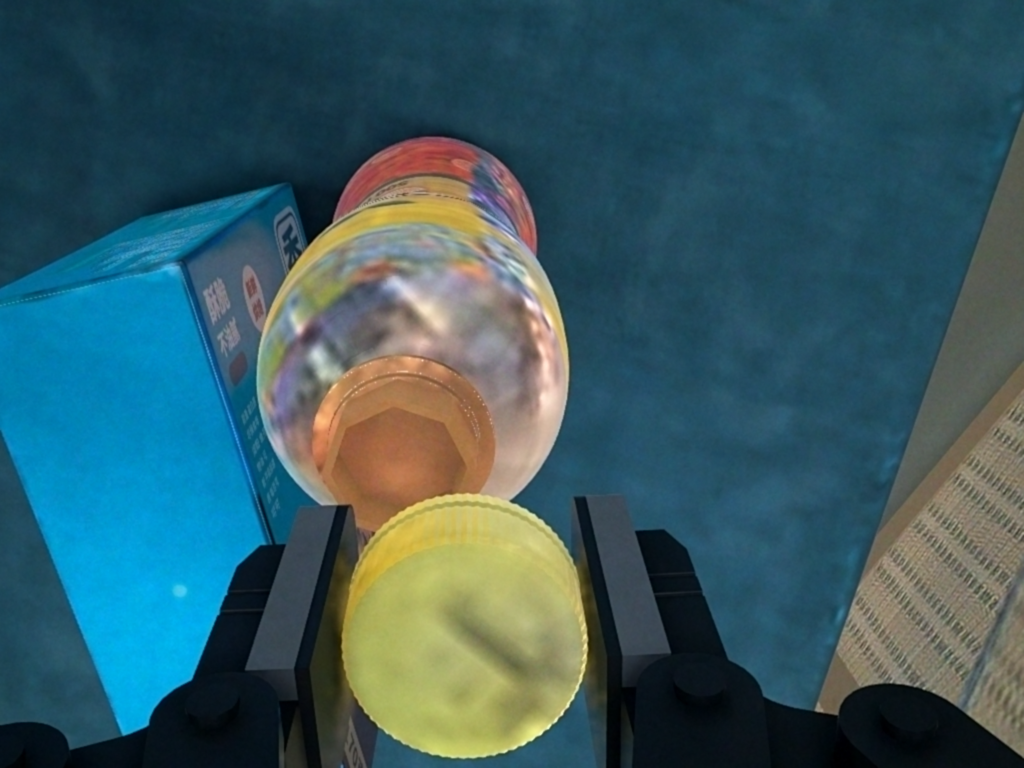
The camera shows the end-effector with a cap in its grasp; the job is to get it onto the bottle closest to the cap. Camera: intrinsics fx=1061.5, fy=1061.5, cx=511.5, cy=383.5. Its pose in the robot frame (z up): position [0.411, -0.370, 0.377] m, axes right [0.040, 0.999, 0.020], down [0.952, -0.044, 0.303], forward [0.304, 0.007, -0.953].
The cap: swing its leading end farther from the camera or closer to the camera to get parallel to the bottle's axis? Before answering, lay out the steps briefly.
If it were straight, the cap would be seen about 29° from end-on
It's seen about 26° from end-on
Its back end leans 29 - 26 = 3° closer to the camera, so its leading end points farther from the camera
Answer: closer
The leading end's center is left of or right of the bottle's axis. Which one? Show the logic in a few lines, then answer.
Leading end at [465, 601], bottle at [398, 470]
Gap along the axis ≈ 35.4 mm
Pushed straight on, it lands at [470, 493]
Its miss has a component of 73.8 px right
Scale that way ≈ 6.15 px/mm
Offset = 73.8 / 6.15 = 12.0 mm
Answer: right
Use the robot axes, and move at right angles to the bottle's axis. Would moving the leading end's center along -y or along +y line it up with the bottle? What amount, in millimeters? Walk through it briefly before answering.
Move right ≈ -12.0 mm, along [0.18, 0.98, 0.00]
Move farther from the camera ≈ -2.4 mm, along [0.98, -0.18, 0.00]
y: -12.0 × 0.98 + -2.4 × -0.18 = -11.3 mm
Answer: -y, 11.3 mm
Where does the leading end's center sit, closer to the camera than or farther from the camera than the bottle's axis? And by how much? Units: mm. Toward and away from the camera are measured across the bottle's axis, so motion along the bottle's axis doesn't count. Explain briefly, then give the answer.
Leading end at [465, 601], bottle at [398, 470]
Gap along the axis ≈ 35.4 mm
Pushed straight on, it lands at [470, 493]
Its miss has a component of 13.8 px farther from the camera
Scale that way ≈ 5.68 px/mm
Offset = 13.8 / 5.68 = 2.4 mm
Answer: farther, 2.4 mm
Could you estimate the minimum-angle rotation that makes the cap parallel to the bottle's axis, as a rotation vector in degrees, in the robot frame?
[0, 3, 0]
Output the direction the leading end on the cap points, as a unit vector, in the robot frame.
[0.05, 0.00, -1.00]
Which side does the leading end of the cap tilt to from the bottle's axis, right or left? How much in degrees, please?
0°
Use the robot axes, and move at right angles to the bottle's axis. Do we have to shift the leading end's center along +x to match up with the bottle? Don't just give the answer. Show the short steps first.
Move right ≈ -12.0 mm, along [0.18, 0.98, 0.00]
Move farther from the camera ≈ -2.4 mm, along [0.98, -0.18, 0.00]
x: -12.0 × 0.18 + -2.4 × 0.98 = -4.5 mm
Answer: no
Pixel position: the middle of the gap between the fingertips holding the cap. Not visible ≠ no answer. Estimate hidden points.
[465, 585]
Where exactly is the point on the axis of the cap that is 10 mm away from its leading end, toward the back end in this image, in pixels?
[463, 637]
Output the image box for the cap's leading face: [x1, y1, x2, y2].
[349, 492, 581, 704]
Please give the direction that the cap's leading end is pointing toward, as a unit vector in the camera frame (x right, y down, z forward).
[-0.02, -0.25, 0.97]
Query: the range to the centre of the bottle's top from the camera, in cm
17.4 cm
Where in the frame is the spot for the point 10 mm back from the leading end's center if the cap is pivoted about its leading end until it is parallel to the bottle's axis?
[464, 641]
